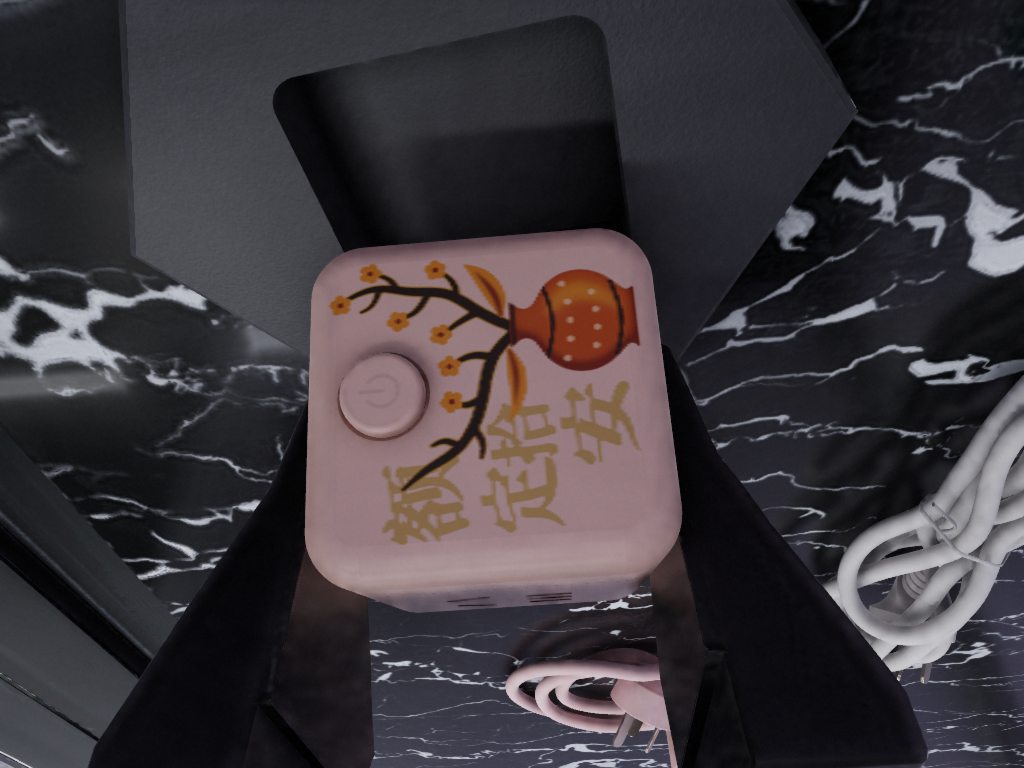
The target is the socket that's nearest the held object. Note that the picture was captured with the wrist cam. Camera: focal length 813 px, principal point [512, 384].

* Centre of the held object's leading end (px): [490, 300]
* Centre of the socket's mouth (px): [470, 189]
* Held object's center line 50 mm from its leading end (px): [504, 553]
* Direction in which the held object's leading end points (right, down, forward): [-0.06, -0.94, 0.34]
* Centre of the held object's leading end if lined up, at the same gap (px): [470, 231]
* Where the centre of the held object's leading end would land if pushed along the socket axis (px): [490, 259]
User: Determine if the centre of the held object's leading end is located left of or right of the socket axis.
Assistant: Right
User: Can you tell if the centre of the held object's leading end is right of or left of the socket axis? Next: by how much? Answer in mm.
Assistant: Right, 4 mm
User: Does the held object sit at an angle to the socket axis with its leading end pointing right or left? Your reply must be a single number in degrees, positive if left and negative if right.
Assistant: 2
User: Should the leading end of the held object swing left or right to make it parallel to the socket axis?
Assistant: Right
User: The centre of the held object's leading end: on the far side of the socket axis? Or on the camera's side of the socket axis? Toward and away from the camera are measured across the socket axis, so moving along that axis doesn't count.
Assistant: Far side
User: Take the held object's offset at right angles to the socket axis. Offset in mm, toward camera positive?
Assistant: -18 mm
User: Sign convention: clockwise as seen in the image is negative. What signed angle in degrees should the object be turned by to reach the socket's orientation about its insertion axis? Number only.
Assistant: 7
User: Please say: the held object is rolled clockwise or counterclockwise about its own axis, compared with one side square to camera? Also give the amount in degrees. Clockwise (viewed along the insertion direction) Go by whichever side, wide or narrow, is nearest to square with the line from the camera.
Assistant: Counterclockwise, 4°
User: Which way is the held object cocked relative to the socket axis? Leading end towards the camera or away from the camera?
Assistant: Towards
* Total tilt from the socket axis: 20°
